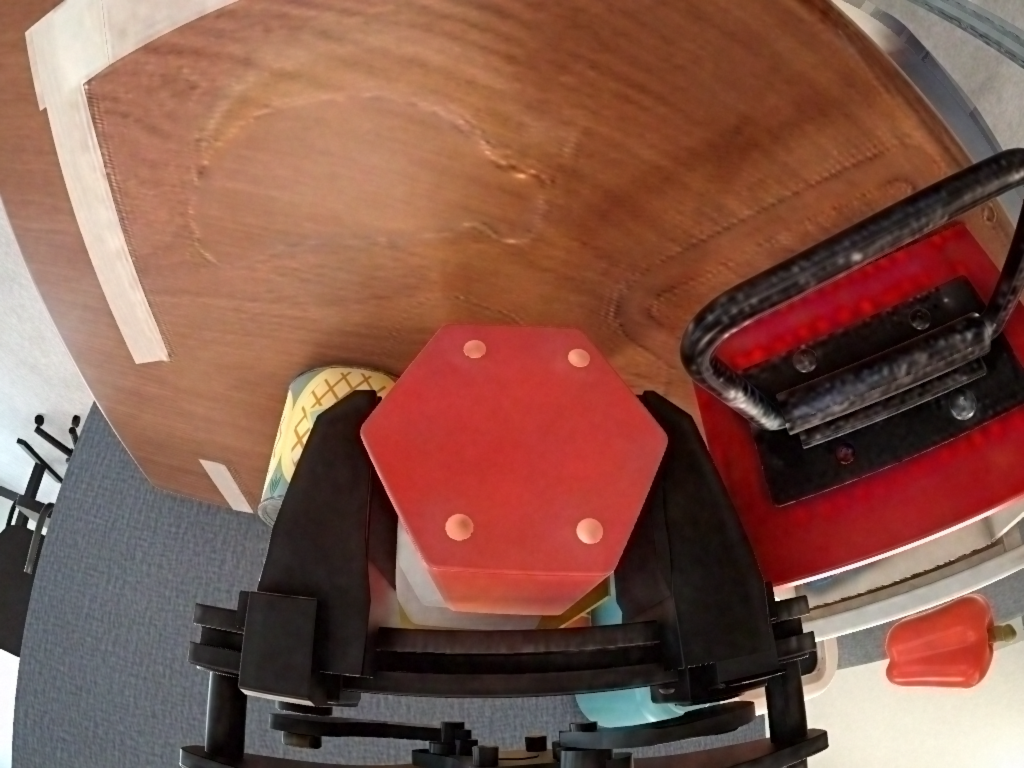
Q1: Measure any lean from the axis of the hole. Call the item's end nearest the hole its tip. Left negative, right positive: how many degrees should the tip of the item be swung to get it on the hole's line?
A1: 9.5°
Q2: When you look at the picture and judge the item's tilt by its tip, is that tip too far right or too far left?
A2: The tip is too far left.
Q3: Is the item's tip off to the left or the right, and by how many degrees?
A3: The left, 9.5°
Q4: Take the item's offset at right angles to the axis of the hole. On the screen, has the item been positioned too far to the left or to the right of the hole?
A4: It has been positioned too far to the right.
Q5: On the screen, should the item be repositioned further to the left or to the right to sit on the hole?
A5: It should be repositioned further to the left.
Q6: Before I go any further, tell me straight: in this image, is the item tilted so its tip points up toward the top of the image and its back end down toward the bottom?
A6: No
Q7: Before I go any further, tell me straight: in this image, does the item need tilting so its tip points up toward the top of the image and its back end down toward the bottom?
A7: Yes
